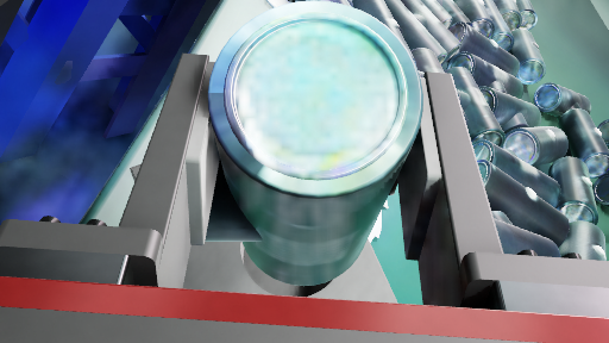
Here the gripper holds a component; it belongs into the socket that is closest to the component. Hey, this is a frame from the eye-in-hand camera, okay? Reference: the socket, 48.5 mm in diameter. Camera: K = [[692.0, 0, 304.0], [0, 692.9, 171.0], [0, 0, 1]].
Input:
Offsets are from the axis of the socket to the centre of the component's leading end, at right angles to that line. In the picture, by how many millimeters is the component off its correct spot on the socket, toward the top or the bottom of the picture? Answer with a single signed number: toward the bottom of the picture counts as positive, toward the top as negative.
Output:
+7.5 mm

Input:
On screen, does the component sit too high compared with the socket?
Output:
No

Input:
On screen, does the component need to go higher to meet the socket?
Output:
Yes

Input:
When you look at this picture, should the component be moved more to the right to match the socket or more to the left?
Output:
left

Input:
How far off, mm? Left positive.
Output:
-2.5 mm

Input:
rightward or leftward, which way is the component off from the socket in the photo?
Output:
rightward
